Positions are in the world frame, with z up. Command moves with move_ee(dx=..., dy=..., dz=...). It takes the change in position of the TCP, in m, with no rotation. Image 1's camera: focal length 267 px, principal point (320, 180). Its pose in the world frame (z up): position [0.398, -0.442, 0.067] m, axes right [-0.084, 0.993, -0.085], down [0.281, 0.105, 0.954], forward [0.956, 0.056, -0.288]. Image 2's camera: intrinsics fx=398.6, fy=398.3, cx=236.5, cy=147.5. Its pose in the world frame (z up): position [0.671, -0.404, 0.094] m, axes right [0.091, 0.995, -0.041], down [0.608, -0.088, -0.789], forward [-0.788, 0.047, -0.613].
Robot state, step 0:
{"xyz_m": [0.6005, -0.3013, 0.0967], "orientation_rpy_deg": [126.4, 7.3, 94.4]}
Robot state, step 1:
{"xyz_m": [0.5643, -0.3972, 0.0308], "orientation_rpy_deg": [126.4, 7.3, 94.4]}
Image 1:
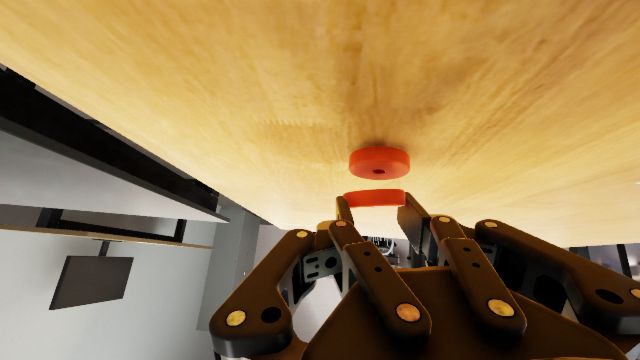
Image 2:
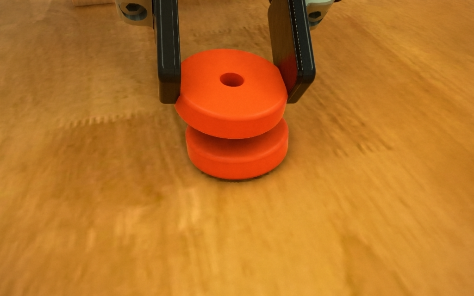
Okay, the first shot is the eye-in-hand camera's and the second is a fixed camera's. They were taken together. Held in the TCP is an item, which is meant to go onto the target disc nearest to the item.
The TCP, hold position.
move_ee(dx=0.0000, dy=0.0000, dz=0.0000)
